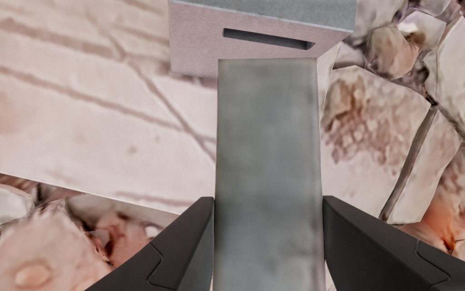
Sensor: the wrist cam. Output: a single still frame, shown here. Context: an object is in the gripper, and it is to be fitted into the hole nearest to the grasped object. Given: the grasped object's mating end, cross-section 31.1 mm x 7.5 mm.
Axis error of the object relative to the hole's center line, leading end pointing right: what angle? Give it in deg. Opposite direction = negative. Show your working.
Leading end at (267,60)
50 mm back along its center line: (268,219)
If it were straight, that would be at (252,218)
The difference has a component of 16.5 px right
At about 3.27 px/mm, that's 16.5 / 3.27 = 5.0 mm
Its tail end leans asin(5.0 / 50) = 6° that way, so its leading end points left
Answer: -6
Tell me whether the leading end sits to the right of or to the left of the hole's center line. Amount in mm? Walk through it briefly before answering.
Leading end at (267,60), hole at (268,39)
Gap along the axis ≈ 9.3 mm
Pushed straight in, it lands at (269,31)
Its miss has a component of 0.9 px right
Scale that way ≈ 3.04 px/mm
Offset = 0.9 / 3.04 = 0.3 mm
Answer: 0.3 mm right
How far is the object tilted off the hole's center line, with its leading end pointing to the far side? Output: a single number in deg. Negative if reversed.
1
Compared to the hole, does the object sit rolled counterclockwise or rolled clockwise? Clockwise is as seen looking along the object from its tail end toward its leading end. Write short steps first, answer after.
Across its leading end, its midline runs from (219,61) to (316,59)
Matched to the hole, that would run from (219,57) to (312,62)
So it's rolled about 13° counterclockwise
Answer: counterclockwise
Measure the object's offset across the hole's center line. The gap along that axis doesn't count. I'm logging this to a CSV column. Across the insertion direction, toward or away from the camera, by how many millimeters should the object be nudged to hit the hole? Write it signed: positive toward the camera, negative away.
-6.9
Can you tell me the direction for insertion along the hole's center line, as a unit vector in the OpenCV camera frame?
[0.10, -0.99, 0.07]
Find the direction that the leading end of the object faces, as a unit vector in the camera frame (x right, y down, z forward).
[0.00, -1.00, 0.08]
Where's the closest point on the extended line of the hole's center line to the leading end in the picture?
(265,66)
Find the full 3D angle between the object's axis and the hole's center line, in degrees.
6
